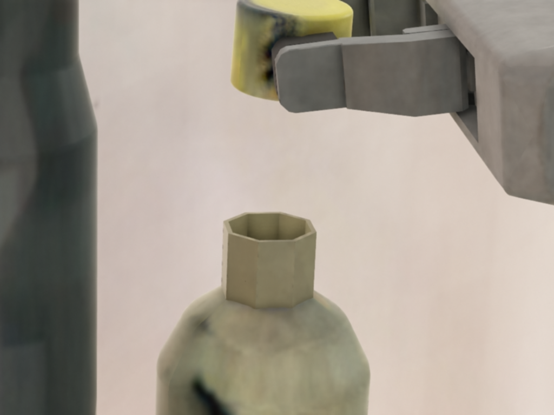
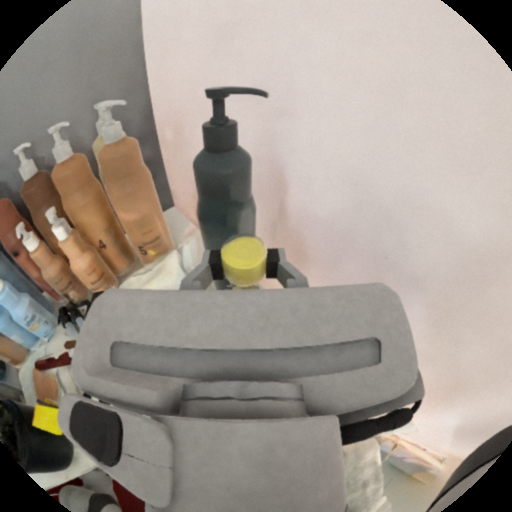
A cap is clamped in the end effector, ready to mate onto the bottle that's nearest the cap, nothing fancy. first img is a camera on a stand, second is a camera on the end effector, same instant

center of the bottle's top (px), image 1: [269, 226]
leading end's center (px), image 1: [288, 88]
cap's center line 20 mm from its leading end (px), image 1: [293, 20]
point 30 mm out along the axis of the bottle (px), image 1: [273, 129]
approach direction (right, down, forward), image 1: [-0.04, 0.95, 0.32]
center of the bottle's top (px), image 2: [246, 291]
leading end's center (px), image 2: [244, 269]
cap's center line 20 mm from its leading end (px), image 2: [244, 253]
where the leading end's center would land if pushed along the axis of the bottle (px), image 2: [246, 295]
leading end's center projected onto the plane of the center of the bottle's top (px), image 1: [282, 226]
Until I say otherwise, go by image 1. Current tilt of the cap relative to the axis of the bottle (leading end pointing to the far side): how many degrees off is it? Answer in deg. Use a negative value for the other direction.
0
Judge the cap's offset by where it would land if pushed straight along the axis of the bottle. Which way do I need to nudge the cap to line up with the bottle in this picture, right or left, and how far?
Left, 3.8 mm
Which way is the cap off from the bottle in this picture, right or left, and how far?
Right, 3.8 mm
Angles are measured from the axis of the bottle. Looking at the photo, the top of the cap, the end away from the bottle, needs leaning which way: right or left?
left
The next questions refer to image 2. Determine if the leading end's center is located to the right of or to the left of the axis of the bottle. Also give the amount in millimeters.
left, 0.2 mm
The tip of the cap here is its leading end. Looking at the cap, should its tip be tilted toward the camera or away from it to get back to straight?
toward
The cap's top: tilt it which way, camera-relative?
Away from the camera.
